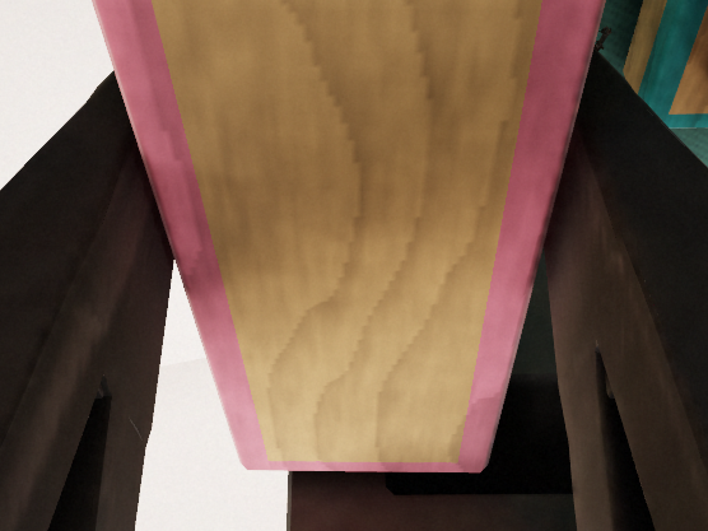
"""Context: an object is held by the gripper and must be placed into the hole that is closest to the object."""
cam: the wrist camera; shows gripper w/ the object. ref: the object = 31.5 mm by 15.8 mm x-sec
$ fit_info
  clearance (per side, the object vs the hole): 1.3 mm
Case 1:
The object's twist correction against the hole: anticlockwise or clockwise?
The twist correction is anticlockwise.
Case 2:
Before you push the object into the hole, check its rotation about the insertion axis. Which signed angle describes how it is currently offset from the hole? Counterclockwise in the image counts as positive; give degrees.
-2°
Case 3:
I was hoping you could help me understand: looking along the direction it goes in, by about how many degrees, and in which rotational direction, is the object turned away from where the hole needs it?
2° clockwise
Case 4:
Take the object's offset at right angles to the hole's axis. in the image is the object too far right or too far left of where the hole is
too far left
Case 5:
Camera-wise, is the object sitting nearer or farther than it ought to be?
nearer
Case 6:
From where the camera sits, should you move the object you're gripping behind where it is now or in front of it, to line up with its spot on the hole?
Behind
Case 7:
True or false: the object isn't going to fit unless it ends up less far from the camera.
False
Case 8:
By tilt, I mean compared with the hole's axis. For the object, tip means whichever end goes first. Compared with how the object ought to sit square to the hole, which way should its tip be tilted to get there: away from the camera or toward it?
Toward it
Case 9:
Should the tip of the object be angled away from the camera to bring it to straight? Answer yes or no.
no
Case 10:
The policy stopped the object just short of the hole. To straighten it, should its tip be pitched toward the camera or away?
Its tip should be pitched toward the camera.
